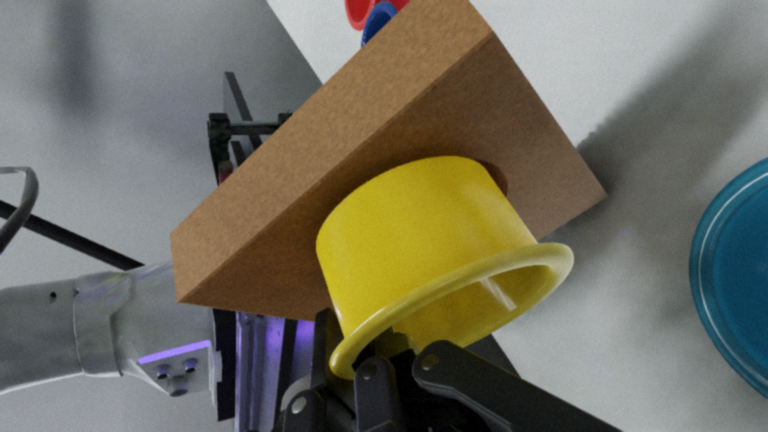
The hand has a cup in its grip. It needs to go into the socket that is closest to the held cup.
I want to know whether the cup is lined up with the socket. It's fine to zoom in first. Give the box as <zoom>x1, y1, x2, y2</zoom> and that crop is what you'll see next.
<zoom>170, 0, 570, 400</zoom>
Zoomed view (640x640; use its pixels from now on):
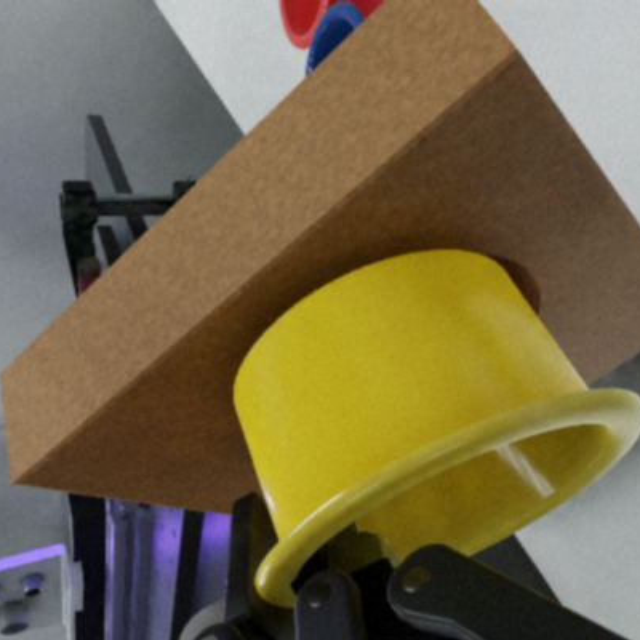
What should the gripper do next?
Swing the cup's rear end 3.9° toward the camera, pivoting on its leading end. Shift the cup 6 mm right and 20 mm away from the camera. Then push it straight in.
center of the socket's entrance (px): [405, 358]
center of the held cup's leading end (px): [372, 345]
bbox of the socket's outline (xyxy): [262, 253, 540, 439]
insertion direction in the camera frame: [-0.33, -0.78, 0.53]
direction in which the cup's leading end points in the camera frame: [-0.38, -0.79, 0.48]
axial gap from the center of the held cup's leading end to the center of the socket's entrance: 4 mm
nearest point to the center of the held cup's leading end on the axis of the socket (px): [410, 370]
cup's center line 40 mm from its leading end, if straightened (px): [439, 494]
